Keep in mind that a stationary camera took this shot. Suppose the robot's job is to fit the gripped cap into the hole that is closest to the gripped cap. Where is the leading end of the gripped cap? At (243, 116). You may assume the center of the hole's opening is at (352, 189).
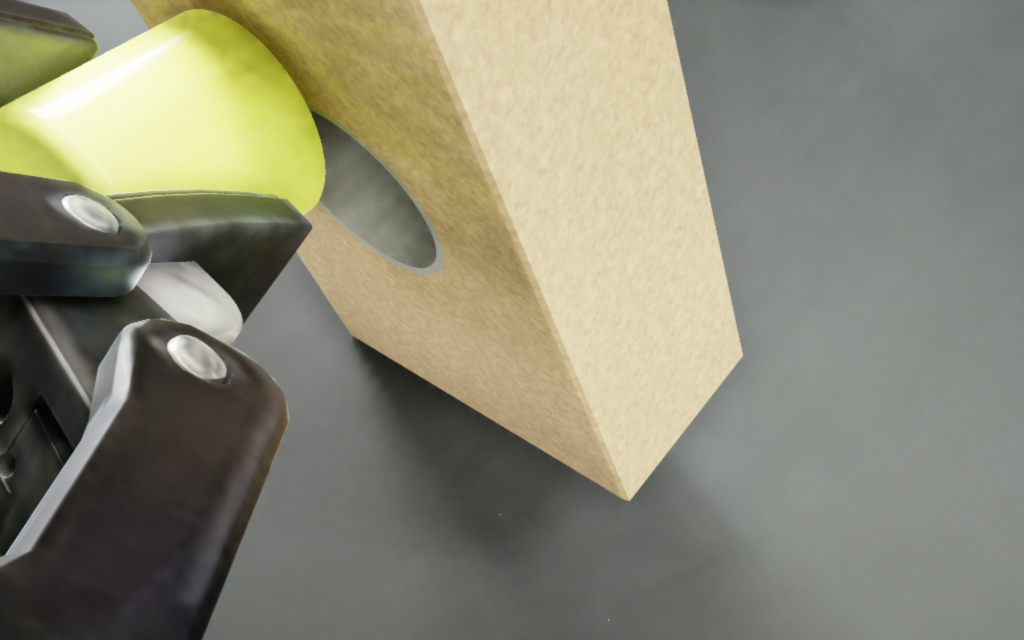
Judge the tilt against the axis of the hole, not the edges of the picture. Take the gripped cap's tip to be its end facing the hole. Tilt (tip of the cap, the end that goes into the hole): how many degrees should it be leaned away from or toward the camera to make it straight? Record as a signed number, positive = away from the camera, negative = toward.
-14°

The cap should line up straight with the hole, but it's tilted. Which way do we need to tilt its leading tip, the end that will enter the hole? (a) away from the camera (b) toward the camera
b

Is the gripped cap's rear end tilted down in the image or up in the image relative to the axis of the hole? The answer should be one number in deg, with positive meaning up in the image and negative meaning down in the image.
9

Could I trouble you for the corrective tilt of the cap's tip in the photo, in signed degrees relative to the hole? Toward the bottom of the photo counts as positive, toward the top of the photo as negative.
-9°

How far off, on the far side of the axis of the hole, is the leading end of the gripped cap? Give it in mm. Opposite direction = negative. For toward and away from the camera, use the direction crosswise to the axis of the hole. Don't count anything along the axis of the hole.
-5.4

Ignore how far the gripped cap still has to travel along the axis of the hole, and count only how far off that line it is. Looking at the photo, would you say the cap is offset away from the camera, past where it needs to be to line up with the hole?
No
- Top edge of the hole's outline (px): (274, 107)
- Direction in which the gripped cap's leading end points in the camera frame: [0.61, -0.55, 0.57]
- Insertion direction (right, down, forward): [0.63, -0.71, 0.33]
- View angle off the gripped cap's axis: 60°
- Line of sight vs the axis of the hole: 72°
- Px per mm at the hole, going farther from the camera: 2.2
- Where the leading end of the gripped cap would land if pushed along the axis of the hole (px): (273, 89)
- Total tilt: 17°
